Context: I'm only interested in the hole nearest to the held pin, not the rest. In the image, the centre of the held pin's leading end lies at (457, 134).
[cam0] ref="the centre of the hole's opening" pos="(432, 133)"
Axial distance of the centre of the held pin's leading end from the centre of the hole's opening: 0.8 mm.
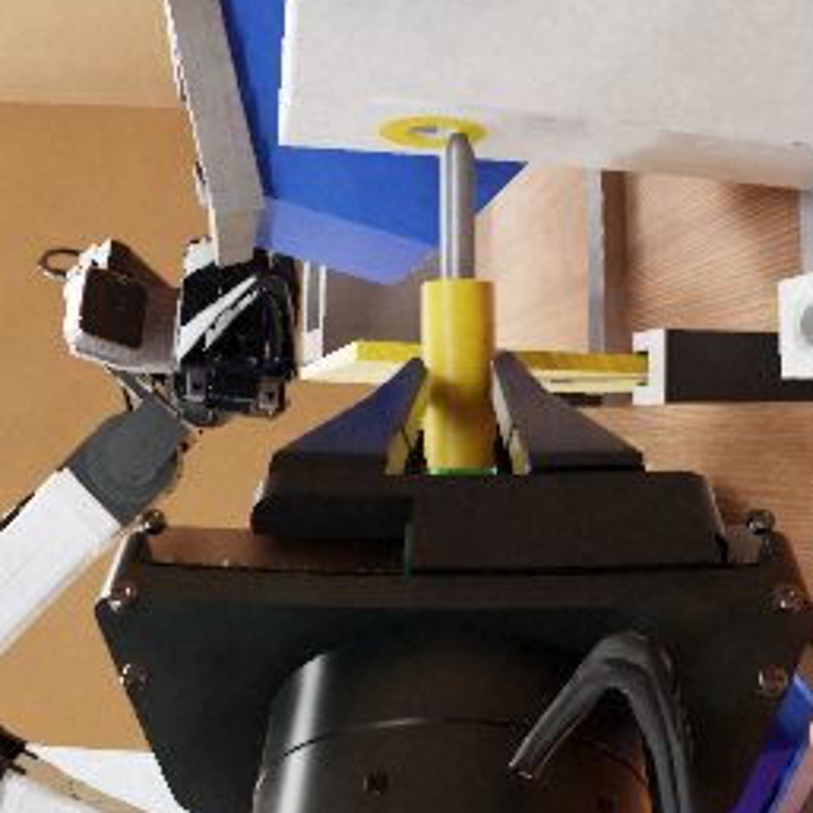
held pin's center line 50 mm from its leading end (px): (458, 344)
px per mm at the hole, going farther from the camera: 1.2
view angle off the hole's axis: 73°
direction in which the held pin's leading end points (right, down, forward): [0.01, -0.99, 0.15]
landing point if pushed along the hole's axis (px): (457, 130)
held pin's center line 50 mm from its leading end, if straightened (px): (456, 344)

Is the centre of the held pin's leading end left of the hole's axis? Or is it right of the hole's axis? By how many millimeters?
right, 6 mm

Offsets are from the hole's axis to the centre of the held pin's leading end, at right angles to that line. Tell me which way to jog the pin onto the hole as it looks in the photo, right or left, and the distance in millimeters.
Left, 6 millimeters

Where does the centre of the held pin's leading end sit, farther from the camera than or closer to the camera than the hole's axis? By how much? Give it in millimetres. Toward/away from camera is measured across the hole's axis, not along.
Unclear from this view: somewhere between 10 mm closer and 1 mm farther. I'd look again from closer, or from another side.
